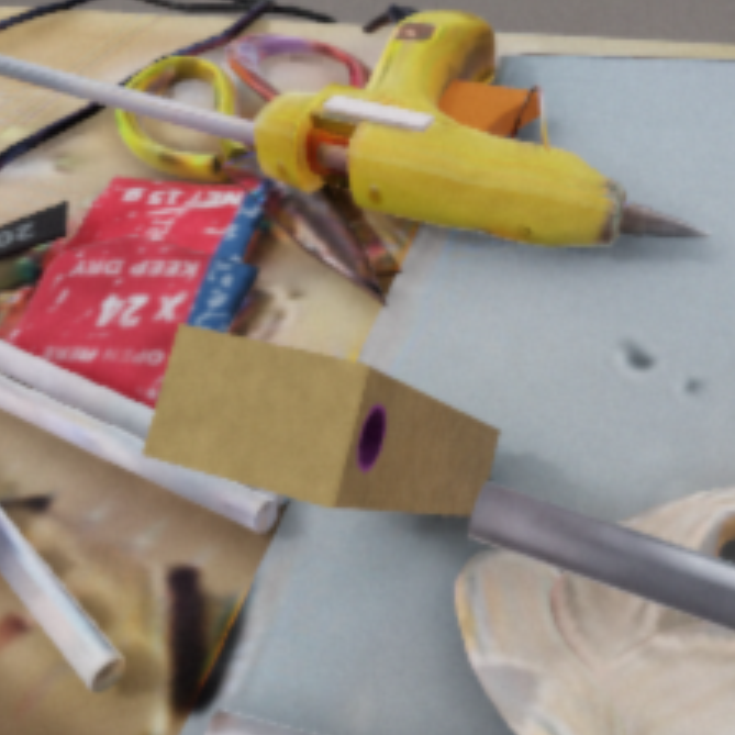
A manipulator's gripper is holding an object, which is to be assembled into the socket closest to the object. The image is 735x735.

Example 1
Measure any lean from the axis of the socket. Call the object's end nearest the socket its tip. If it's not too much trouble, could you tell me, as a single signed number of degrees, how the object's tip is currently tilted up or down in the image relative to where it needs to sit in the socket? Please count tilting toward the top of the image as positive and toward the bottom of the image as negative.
+4.3°
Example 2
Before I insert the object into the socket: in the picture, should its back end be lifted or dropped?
Lifted
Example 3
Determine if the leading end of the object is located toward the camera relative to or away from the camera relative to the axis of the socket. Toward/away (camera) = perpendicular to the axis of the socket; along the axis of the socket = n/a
Toward
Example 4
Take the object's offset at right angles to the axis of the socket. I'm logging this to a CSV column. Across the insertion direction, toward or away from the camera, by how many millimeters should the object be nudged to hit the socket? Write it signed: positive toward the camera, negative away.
-6
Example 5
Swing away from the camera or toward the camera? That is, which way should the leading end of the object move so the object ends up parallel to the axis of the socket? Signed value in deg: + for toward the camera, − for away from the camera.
-2.5
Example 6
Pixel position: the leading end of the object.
(477, 508)
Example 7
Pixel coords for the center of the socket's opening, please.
(372, 437)
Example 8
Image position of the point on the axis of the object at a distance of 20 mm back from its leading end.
(644, 566)
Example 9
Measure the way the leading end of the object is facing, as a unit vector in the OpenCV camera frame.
[-0.91, -0.26, 0.32]
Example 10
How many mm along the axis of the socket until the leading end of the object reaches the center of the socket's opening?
18 mm
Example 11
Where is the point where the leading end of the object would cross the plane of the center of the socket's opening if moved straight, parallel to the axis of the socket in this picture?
(345, 473)
